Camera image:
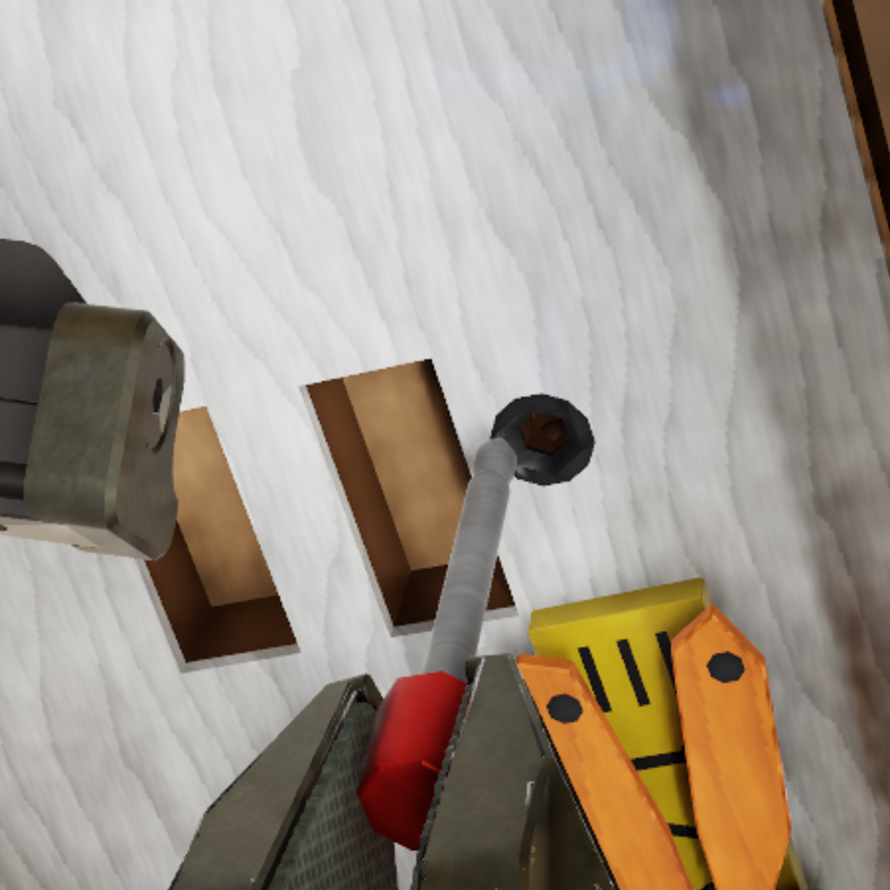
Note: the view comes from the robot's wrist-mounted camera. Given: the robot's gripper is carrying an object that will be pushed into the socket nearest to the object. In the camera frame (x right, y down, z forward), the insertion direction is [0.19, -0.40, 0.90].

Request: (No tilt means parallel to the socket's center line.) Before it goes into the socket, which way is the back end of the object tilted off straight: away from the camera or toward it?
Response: The back end is tilted 4° away from the camera.

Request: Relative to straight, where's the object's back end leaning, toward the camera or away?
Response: It's leaning away from the camera.

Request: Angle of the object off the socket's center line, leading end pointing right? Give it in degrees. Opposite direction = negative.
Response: -1

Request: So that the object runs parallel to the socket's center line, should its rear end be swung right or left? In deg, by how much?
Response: Left, 1°
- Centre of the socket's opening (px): [542, 440]
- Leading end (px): [499, 443]
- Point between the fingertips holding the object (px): [427, 682]
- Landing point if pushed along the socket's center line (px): [502, 430]
